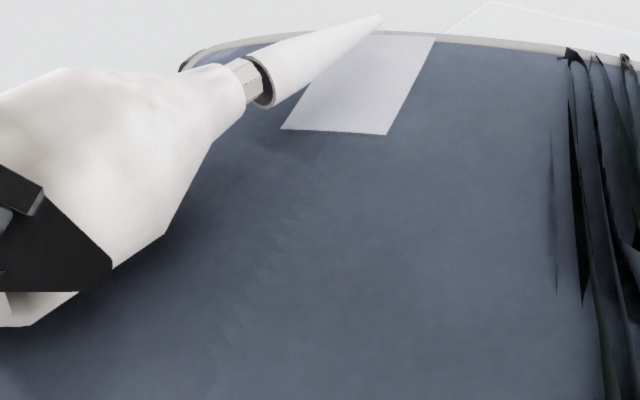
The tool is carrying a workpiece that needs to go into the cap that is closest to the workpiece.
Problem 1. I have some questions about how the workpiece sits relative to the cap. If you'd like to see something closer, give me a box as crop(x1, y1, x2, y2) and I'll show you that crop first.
crop(120, 0, 310, 190)
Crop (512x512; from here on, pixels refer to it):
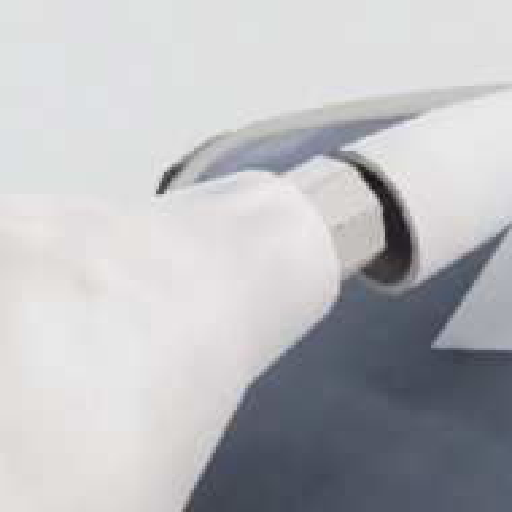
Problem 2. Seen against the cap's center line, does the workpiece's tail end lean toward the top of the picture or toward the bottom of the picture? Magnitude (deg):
2° down
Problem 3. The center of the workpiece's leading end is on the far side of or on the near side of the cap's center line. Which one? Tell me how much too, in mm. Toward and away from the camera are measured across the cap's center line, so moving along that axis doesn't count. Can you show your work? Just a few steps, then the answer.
Leading end at (342, 211), cap at (367, 223)
Gap along the axis ≈ 1.5 mm
Pushed straight in, it lands at (354, 205)
Its miss has a component of 3.8 px to the far side
Scale that way ≈ 5.34 px/mm
Offset = 3.8 / 5.34 = 0.7 mm
Final answer: 0.7 mm to the far side
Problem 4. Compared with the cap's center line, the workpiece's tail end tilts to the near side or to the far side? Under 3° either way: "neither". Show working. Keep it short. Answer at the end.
Leading end at (342, 211)
30 mm back along its center line: (115, 338)
If it were straight, that would be at (95, 335)
The difference has a component of 14.2 px to the near side
At about 4.53 px/mm, that's 14.2 / 4.53 = 3.1 mm
Its tail end leans asin(3.1 / 30) = 6° that way, so its leading end points to the far side
Final answer: Near side
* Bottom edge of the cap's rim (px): (397, 283)
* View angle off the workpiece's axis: 52°
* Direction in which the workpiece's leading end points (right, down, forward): [0.62, -0.49, 0.61]
